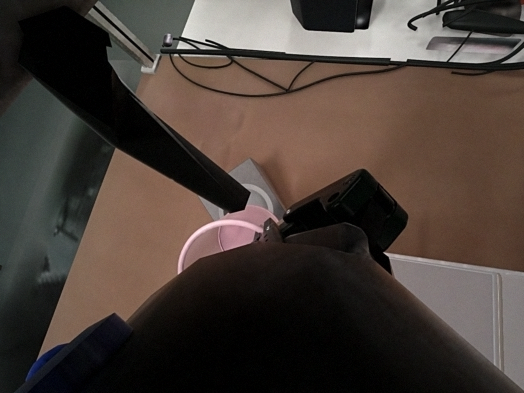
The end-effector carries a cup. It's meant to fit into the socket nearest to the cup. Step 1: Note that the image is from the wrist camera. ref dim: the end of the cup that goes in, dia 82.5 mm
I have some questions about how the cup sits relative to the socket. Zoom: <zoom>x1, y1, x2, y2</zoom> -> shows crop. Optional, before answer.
<zoom>180, 150, 340, 310</zoom>
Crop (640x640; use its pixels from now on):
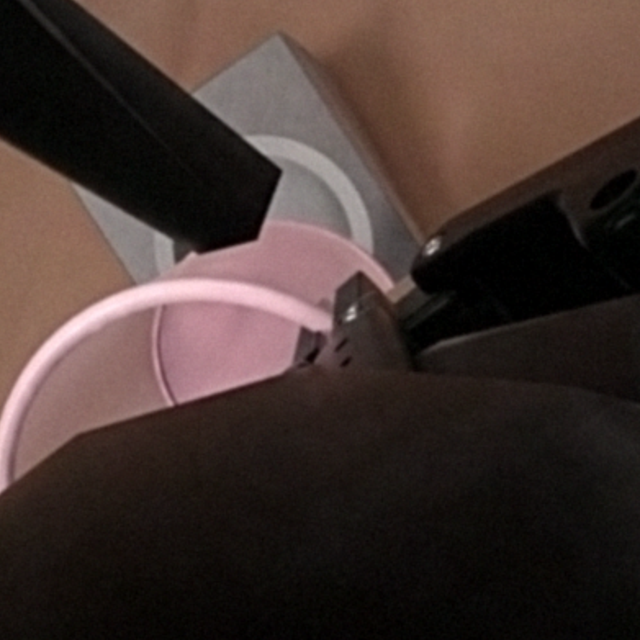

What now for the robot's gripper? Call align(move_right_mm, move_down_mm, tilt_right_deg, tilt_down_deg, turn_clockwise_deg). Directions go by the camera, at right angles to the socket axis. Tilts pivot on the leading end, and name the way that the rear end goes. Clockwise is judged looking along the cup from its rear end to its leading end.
align(-30.3, -14.6, -2, -3, 0)
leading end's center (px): (282, 346)
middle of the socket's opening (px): (261, 246)
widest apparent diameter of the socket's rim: 185 px
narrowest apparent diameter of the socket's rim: 178 px
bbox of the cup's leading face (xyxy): [156, 218, 412, 469]
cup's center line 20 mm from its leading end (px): (272, 368)
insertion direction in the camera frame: [0.13, -0.08, 0.99]
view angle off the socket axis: 15°

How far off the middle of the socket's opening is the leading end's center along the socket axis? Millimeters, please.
Can't tell exactly at this size: roughly 102 to 139 mm. A closer look would help.
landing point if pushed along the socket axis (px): (327, 280)
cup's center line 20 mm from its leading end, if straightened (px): (269, 365)
